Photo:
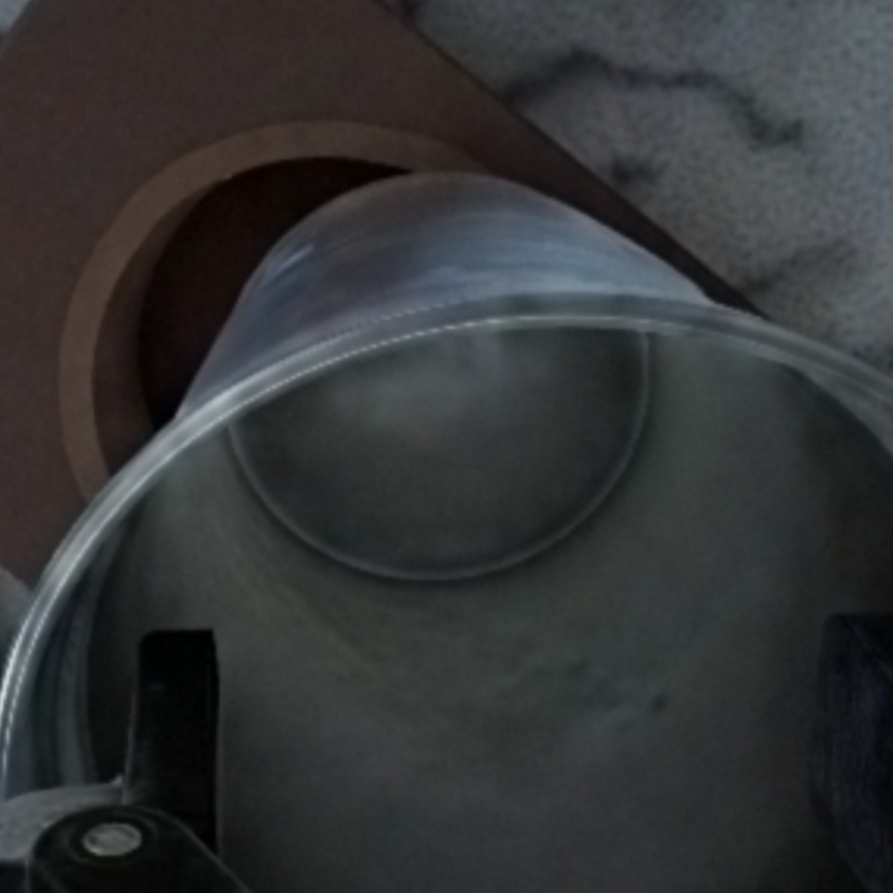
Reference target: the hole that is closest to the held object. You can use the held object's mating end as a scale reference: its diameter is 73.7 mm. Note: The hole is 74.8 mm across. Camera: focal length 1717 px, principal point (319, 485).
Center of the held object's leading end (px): (439, 377)
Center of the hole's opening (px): (326, 396)
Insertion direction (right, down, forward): [0.08, -0.23, 0.97]
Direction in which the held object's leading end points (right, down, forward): [-0.02, -0.39, 0.92]
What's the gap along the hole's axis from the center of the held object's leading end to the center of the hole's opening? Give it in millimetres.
Unclear from nearly end-on: probably 0 to 21 mm. A look from the side would help.
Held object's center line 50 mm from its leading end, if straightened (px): (433, 447)
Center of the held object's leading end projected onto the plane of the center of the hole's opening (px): (440, 369)
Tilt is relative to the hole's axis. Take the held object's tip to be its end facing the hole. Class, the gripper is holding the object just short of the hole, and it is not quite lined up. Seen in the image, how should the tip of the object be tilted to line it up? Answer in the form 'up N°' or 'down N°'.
down 9°
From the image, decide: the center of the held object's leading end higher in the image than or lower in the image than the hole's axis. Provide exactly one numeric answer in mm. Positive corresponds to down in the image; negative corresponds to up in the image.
-4.4
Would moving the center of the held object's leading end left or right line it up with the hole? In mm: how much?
Left, 17.6 mm
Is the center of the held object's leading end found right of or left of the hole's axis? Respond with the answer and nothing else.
Right
